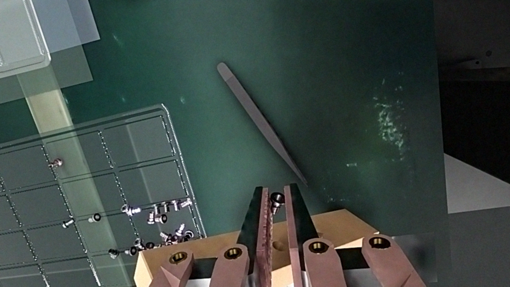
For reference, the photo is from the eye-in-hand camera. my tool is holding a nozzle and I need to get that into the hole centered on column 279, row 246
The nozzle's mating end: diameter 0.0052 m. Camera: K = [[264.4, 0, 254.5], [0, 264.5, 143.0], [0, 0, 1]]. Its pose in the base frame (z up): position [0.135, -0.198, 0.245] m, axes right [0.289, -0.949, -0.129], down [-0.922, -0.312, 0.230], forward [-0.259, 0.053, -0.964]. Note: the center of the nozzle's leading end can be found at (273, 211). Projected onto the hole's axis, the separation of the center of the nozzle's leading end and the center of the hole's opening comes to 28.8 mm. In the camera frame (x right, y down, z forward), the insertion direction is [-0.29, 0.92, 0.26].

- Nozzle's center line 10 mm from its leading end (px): (278, 198)
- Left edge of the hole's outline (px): (272, 243)
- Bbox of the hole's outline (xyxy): [272, 241, 285, 251]
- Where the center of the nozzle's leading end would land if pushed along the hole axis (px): (259, 252)
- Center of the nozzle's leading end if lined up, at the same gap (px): (293, 207)
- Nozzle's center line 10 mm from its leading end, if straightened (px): (279, 195)
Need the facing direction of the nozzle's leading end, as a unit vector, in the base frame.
[-0.97, -0.02, -0.26]
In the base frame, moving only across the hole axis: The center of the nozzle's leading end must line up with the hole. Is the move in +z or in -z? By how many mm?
12.6 mm -z
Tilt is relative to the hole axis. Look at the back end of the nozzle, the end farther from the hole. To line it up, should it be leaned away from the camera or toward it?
Away
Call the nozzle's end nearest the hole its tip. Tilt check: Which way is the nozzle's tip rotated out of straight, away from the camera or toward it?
The tip is rotated 14.9° away from the camera.
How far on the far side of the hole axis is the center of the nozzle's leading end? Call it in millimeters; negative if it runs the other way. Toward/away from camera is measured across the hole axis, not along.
-14.1
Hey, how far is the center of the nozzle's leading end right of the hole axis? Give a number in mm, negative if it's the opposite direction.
-10.0
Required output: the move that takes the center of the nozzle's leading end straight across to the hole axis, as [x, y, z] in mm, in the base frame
[0.0, -11.9, -12.6]
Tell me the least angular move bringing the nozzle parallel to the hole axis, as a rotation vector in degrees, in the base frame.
[0, 15, -1]
